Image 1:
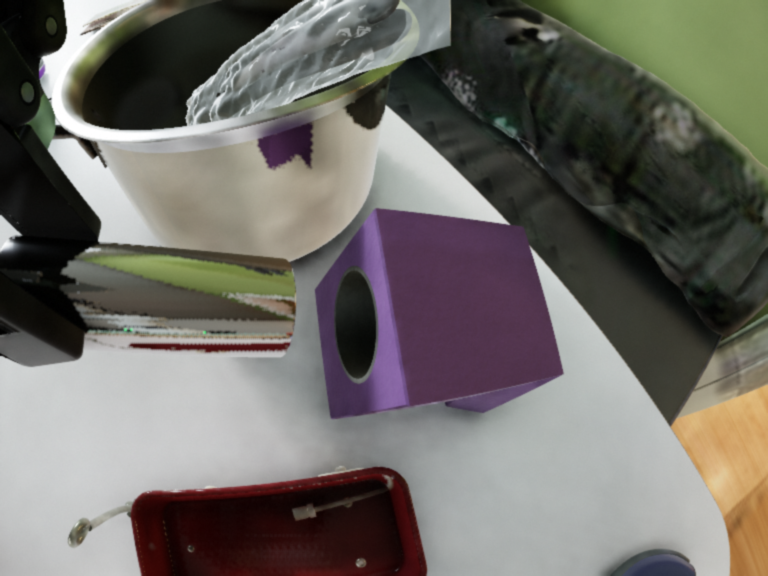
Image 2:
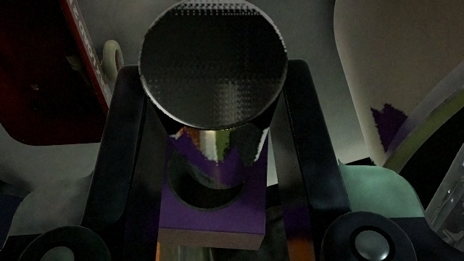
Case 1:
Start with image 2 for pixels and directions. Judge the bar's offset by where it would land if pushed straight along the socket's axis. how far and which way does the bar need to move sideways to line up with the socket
6.1 mm left
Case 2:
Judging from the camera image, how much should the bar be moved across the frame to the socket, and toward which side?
6.1 mm toward the left
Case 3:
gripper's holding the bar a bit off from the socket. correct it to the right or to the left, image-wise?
to the left
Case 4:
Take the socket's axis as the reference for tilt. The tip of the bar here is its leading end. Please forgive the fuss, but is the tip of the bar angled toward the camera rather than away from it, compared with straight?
No
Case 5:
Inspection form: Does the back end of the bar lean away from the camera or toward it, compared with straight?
The back end leans 6.7° toward the camera.
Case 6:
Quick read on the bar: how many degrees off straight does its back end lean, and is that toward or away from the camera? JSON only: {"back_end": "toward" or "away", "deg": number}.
{"back_end": "toward", "deg": 6.7}
